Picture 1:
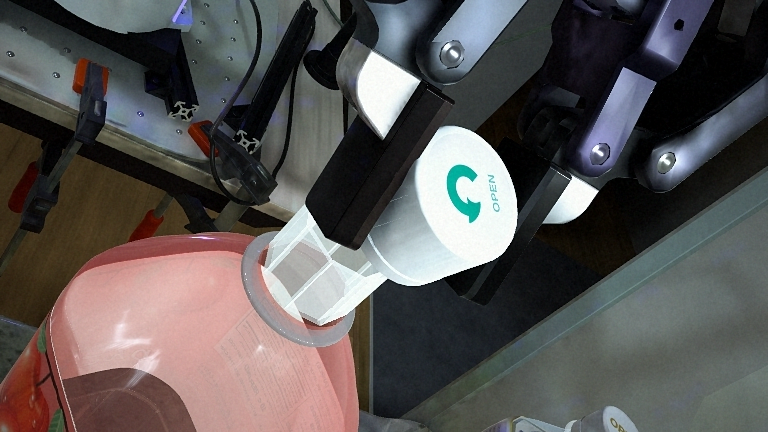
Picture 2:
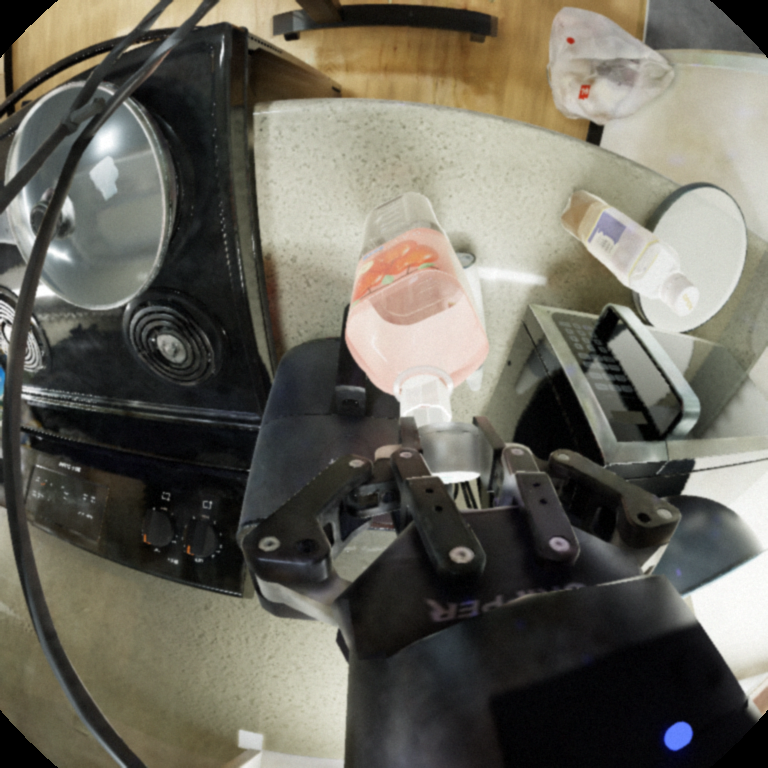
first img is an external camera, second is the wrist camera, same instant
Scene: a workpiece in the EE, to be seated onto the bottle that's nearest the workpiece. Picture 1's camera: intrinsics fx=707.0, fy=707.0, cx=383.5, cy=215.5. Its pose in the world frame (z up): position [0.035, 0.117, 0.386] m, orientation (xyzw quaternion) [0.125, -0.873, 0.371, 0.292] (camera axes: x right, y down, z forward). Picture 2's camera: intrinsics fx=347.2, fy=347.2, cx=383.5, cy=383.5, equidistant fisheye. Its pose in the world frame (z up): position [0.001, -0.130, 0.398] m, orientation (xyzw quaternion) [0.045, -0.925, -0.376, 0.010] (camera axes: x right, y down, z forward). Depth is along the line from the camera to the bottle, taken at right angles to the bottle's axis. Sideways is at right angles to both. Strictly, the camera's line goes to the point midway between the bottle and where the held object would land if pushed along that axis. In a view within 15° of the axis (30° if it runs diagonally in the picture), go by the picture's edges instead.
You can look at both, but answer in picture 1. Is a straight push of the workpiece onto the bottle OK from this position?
No. Tilt the workpiece's back end 13° toward the top of the picture and 16° to the far side, pivoting on its leading end. Move the workpiece 5.8 mm toward the top of the picture and 7.0 mm to the near side. Then guide it straight on.
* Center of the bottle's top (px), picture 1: [352, 234]
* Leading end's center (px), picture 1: [403, 220]
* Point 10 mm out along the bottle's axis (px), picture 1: [378, 209]
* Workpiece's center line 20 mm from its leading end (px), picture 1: [461, 195]
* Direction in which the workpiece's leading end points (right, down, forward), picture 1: [-0.60, 0.27, 0.75]
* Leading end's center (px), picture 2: [445, 431]
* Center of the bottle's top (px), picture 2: [425, 421]
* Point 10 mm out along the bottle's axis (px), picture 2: [427, 437]
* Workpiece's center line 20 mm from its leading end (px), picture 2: [448, 472]
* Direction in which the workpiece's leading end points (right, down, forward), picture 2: [0.00, -0.90, 0.43]
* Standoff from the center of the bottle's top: 8.5 mm
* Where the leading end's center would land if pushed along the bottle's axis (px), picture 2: [443, 418]
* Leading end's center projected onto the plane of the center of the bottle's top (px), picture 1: [381, 240]

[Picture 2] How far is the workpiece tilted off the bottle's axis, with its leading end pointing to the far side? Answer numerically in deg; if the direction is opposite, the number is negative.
-20

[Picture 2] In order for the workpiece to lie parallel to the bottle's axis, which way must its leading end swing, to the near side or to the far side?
Far side
